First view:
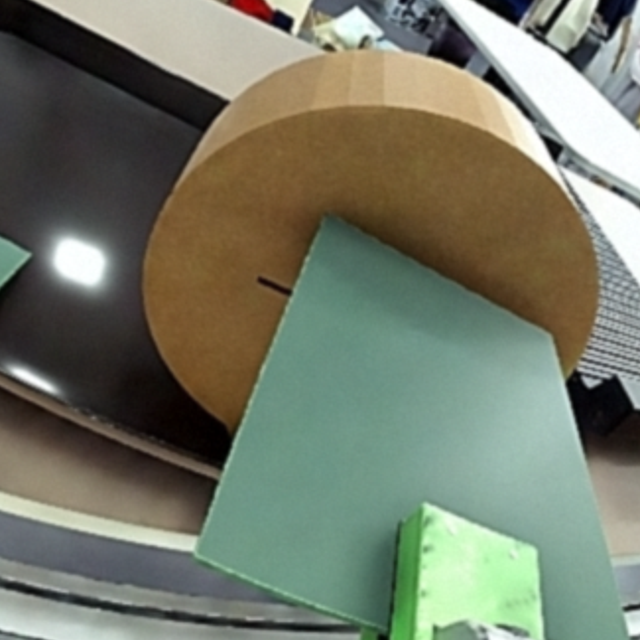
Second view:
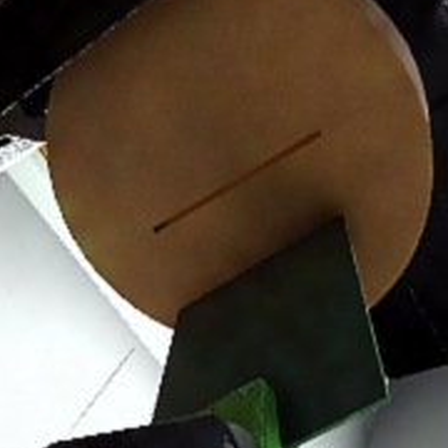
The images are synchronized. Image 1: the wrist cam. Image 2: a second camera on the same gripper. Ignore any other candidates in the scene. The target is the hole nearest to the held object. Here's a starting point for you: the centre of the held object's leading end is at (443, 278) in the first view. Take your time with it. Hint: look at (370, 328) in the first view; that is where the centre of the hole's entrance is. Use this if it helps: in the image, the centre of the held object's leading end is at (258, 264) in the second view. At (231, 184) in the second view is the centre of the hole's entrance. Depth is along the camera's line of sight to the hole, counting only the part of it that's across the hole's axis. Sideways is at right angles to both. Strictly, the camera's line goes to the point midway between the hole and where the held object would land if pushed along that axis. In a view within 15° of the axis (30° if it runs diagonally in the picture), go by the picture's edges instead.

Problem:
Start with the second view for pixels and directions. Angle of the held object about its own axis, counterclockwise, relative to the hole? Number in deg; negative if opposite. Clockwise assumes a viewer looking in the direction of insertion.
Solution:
0.1
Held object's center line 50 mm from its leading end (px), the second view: (255, 327)
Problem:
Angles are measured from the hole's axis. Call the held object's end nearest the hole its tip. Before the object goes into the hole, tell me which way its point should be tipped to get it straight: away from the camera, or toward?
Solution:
Toward
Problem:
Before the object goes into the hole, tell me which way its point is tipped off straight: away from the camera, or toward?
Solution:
Away
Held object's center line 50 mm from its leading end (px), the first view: (444, 380)
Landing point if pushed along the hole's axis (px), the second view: (260, 258)
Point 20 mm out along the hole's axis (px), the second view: (219, 203)
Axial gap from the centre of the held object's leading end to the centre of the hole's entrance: 5.9 mm
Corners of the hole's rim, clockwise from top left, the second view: (152, 228), (318, 129), (322, 135), (155, 233)
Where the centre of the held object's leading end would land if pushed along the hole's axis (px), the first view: (441, 267)
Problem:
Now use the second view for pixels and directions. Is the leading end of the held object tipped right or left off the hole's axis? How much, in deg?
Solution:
Left, 8.3°
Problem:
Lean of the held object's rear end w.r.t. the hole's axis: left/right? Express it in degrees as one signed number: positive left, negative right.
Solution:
-8.3
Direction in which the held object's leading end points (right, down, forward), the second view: [0.00, -0.54, 0.84]
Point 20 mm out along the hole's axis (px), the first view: (371, 371)
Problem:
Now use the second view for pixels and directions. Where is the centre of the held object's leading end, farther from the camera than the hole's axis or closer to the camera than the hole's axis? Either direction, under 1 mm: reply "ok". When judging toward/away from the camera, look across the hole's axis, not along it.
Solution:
Farther
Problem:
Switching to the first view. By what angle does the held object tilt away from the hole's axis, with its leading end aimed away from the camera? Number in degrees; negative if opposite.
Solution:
8.5
